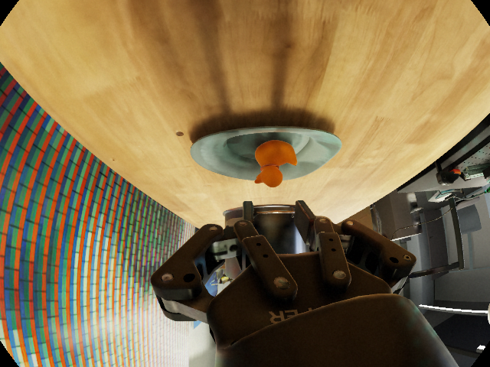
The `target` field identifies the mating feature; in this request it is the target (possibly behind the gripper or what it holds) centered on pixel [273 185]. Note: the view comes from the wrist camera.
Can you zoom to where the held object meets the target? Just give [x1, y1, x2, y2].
[210, 160, 330, 280]
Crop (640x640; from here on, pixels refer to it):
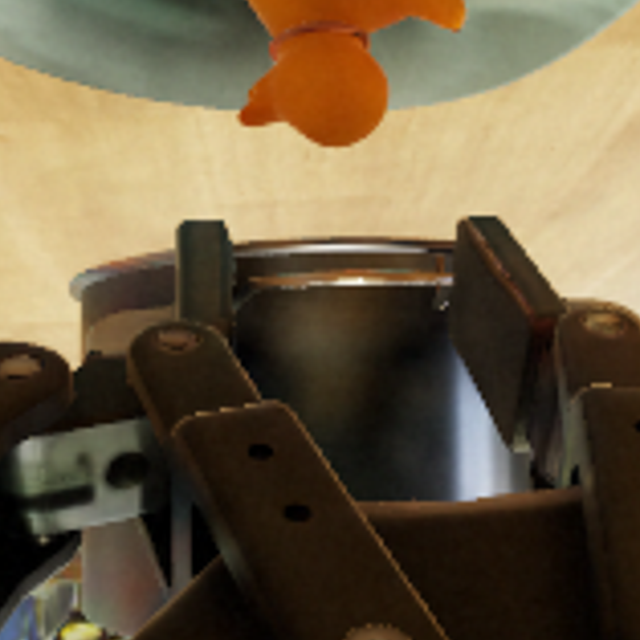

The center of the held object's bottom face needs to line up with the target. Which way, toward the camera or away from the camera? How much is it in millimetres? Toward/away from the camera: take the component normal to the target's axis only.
Can't tell exactly from this view: probably between 12.0 mm toward and 1.0 mm toward. A closer look or another angle would help.

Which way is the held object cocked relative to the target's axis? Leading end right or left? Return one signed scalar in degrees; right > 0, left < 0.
1

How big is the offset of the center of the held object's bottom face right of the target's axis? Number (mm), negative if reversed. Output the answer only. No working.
-9.8

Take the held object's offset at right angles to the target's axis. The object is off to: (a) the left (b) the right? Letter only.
a

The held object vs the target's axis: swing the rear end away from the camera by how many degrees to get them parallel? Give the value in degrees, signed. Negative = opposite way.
-4

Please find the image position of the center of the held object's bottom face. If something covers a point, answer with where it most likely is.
(299, 283)

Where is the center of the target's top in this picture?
(337, 139)

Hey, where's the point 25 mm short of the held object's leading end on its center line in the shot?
(303, 403)

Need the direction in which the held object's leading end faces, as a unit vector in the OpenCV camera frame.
[-0.02, -0.95, 0.31]

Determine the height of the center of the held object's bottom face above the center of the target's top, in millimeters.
28.0 mm

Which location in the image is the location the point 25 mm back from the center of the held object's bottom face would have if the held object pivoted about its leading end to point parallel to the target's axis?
(305, 402)

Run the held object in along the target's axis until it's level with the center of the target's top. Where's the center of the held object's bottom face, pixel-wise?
(292, 157)
